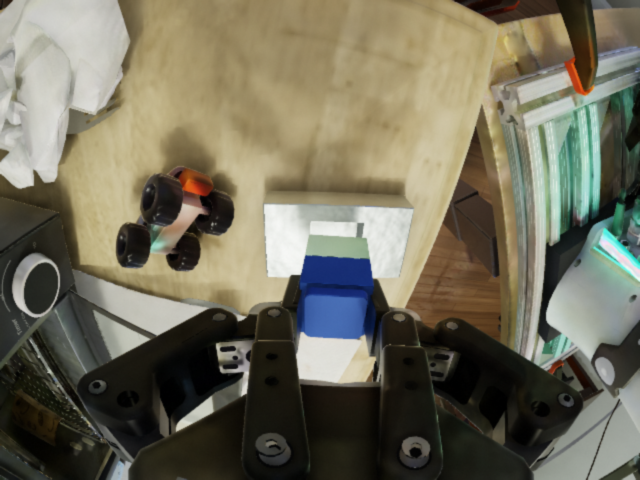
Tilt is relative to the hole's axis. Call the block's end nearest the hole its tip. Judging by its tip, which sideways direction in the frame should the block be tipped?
Left
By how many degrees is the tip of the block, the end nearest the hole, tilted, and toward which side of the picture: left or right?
6° to the right
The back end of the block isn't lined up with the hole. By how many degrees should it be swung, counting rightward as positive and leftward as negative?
+6°
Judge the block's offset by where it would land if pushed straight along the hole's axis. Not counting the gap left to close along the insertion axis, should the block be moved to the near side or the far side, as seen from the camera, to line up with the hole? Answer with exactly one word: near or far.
far
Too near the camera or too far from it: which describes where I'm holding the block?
Too near the camera.
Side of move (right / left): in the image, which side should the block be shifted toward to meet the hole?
Right
